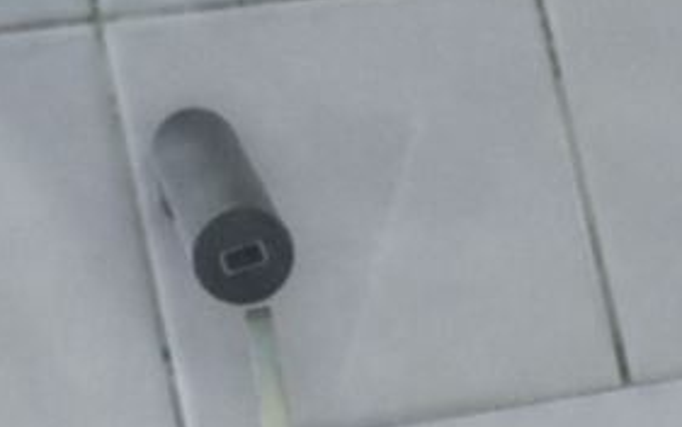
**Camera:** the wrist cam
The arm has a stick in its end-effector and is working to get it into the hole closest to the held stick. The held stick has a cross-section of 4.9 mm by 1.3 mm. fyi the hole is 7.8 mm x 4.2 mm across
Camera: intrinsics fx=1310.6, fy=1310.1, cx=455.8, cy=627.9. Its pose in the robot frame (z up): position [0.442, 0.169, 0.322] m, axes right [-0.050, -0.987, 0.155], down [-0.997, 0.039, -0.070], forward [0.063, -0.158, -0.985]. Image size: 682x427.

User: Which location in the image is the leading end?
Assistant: (257, 310)
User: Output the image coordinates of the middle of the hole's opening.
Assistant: (243, 257)
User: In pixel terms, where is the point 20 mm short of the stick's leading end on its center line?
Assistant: (267, 370)
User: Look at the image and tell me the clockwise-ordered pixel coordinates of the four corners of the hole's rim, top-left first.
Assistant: (221, 254), (259, 241), (266, 261), (228, 273)
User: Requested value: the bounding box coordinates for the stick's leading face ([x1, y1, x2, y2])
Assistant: [244, 305, 270, 315]
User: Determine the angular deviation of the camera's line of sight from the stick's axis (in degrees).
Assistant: 33
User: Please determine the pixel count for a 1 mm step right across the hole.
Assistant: 5.1
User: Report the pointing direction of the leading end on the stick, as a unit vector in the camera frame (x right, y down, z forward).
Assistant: [-0.19, -0.72, 0.66]
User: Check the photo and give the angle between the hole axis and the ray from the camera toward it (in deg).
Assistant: 24
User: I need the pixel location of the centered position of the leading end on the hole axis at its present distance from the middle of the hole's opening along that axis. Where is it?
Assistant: (248, 267)
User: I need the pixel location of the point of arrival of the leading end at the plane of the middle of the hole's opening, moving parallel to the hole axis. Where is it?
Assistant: (253, 301)
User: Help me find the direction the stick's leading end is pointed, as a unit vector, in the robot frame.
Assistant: [0.77, 0.06, -0.63]
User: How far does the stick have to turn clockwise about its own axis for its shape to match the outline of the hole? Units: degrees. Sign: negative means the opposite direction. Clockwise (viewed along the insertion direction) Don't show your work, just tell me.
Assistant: -6
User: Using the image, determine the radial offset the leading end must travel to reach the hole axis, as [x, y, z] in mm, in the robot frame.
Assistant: [6.6, 1.6, 6.3]
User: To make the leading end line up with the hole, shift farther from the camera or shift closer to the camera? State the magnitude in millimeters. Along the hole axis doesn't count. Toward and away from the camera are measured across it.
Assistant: 9 mm closer
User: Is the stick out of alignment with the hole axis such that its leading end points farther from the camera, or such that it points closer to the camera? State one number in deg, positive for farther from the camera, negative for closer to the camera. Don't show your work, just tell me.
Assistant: -6
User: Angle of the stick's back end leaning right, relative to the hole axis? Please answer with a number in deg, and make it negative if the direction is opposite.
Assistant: -8
